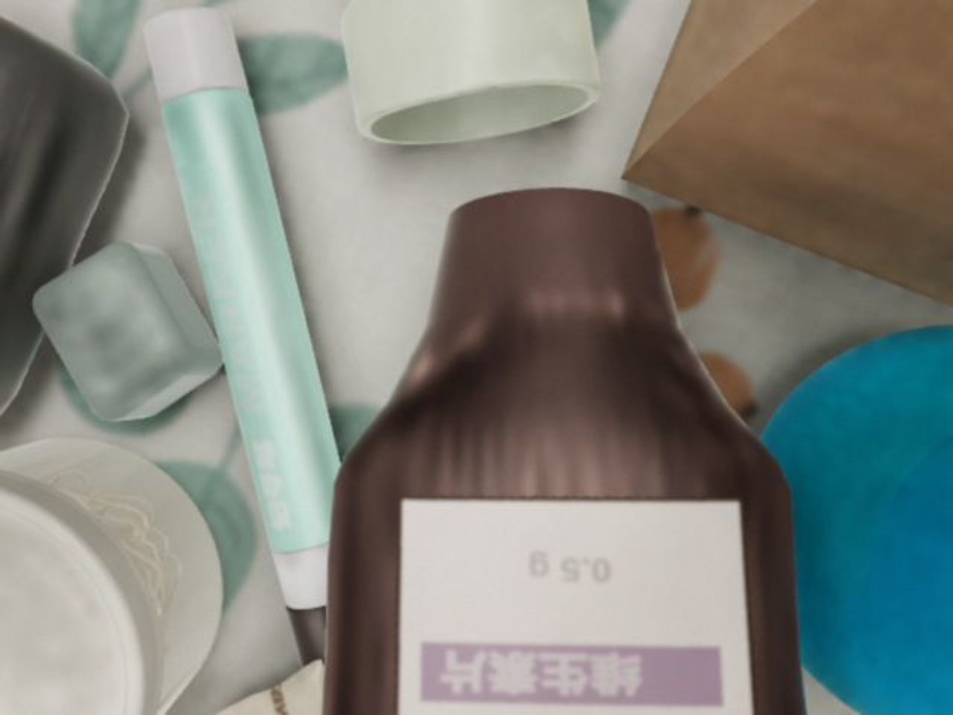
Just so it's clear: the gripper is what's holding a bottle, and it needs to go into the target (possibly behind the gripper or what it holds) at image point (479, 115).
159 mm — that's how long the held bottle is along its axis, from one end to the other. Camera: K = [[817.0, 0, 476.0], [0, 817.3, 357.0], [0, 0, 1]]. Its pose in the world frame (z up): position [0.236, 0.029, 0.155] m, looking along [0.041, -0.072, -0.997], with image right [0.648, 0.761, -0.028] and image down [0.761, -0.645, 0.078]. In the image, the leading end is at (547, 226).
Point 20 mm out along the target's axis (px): (496, 239)
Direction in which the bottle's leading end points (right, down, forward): [0.02, -0.98, 0.19]

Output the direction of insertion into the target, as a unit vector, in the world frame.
[-0.85, 0.53, 0.00]

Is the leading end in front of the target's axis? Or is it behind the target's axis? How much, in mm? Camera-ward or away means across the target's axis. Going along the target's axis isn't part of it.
5.1 mm in front

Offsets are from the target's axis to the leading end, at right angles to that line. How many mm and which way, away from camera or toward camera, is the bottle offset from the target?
5.1 mm toward the camera.
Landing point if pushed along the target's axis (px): (530, 100)

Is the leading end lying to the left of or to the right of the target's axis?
Right
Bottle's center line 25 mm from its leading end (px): (547, 383)
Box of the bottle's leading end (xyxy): [444, 185, 653, 257]

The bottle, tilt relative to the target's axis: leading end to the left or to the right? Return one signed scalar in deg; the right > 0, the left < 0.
8

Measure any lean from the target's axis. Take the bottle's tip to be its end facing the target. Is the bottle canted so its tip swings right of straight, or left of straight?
Right

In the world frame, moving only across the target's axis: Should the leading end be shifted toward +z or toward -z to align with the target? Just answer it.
-z

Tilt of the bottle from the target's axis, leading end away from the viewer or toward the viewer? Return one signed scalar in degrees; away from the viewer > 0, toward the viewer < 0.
16

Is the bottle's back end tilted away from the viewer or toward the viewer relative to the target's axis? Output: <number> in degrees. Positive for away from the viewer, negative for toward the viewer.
-16
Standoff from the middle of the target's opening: 19.5 mm
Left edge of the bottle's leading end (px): (445, 228)

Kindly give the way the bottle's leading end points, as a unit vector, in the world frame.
[-0.73, 0.63, -0.26]
